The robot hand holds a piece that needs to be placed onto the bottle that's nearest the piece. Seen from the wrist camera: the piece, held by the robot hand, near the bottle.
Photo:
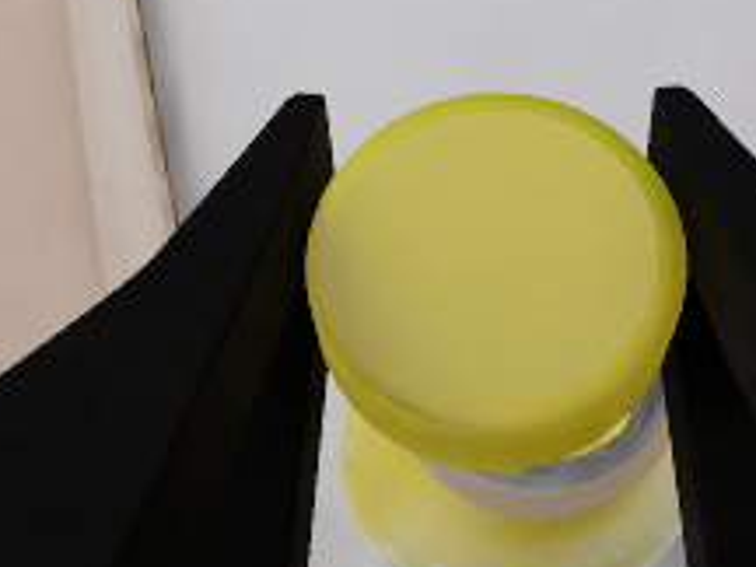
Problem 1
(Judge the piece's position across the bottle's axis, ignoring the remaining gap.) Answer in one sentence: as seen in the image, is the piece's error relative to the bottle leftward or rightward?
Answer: Its error is leftward.
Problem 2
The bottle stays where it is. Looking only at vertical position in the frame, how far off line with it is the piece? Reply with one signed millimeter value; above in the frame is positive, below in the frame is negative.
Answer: +2 mm
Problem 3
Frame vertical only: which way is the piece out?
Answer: Toward the top
